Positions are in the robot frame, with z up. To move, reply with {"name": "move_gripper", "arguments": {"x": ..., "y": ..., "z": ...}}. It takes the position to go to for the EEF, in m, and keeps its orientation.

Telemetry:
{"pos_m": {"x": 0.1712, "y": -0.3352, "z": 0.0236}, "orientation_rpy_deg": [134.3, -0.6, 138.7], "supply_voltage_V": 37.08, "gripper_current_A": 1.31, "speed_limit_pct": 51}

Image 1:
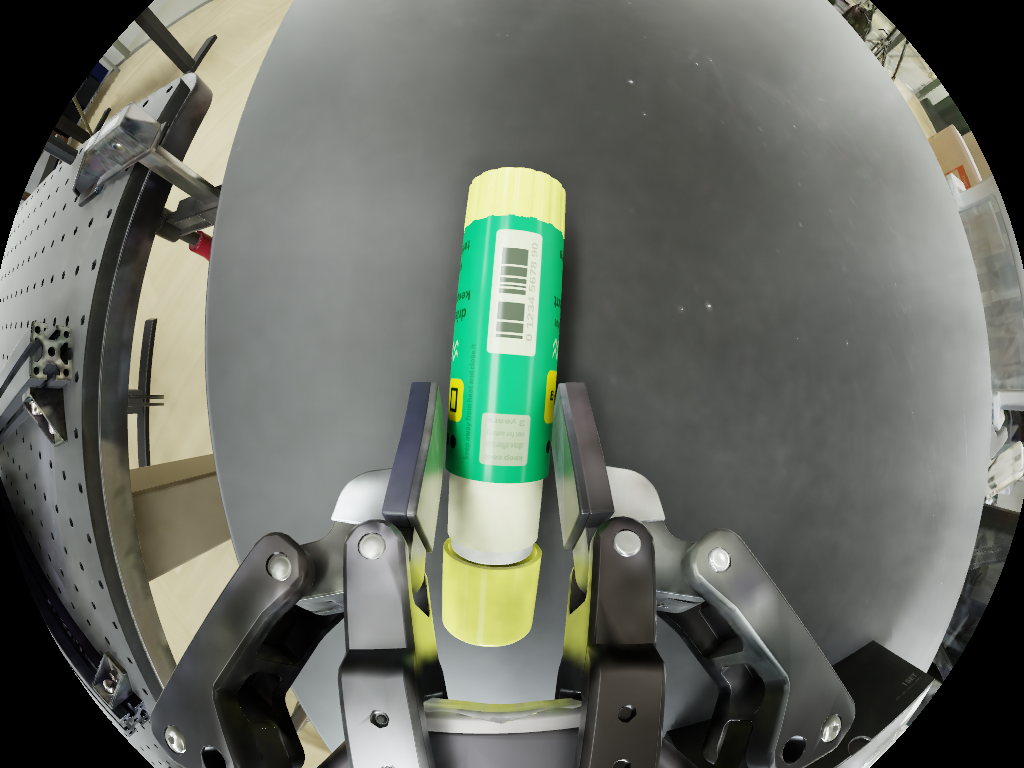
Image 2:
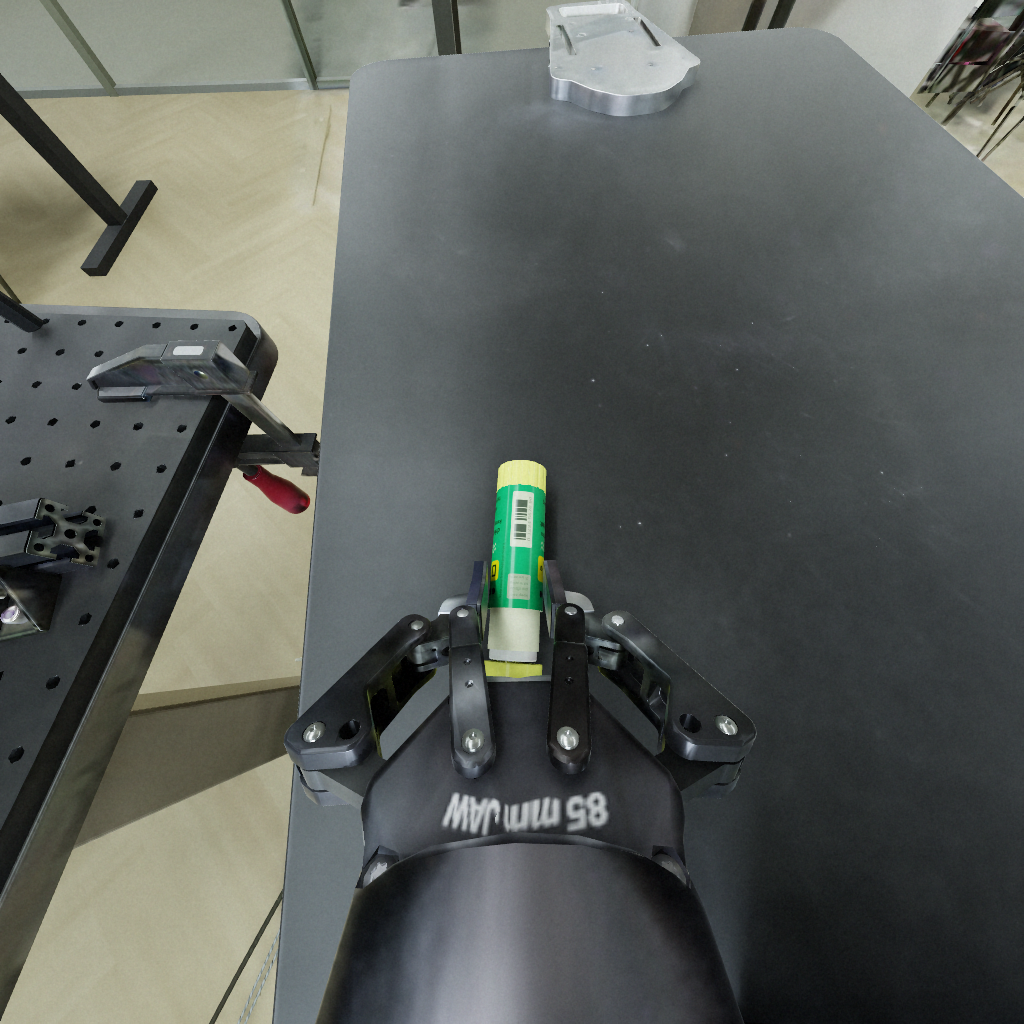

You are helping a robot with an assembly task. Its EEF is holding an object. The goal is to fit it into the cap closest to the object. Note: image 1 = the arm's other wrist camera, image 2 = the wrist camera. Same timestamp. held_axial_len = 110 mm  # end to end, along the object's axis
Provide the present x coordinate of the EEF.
0.1712
